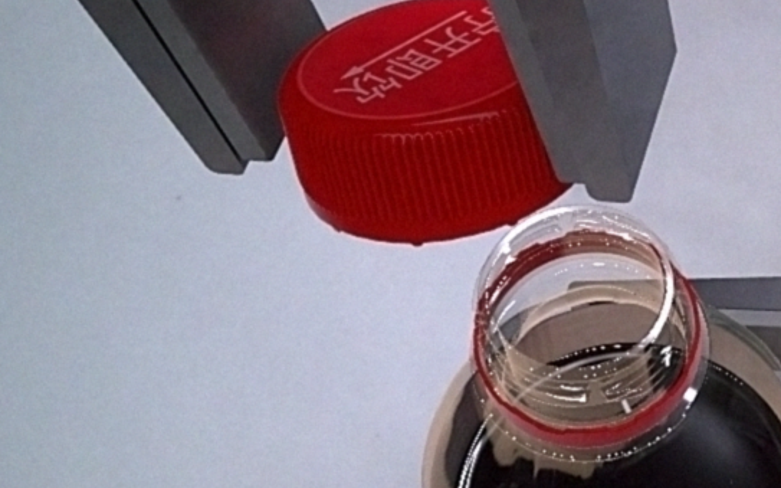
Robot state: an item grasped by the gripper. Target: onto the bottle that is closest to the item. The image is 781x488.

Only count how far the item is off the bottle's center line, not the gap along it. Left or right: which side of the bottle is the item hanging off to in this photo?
left
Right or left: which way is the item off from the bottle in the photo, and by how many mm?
Left, 10 mm
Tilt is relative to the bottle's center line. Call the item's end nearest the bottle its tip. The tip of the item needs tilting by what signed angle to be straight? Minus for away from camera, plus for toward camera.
-24.5°
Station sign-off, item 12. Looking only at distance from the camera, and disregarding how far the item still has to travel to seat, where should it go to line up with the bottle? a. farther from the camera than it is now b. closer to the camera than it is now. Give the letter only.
a
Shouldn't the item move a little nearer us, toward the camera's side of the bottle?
No
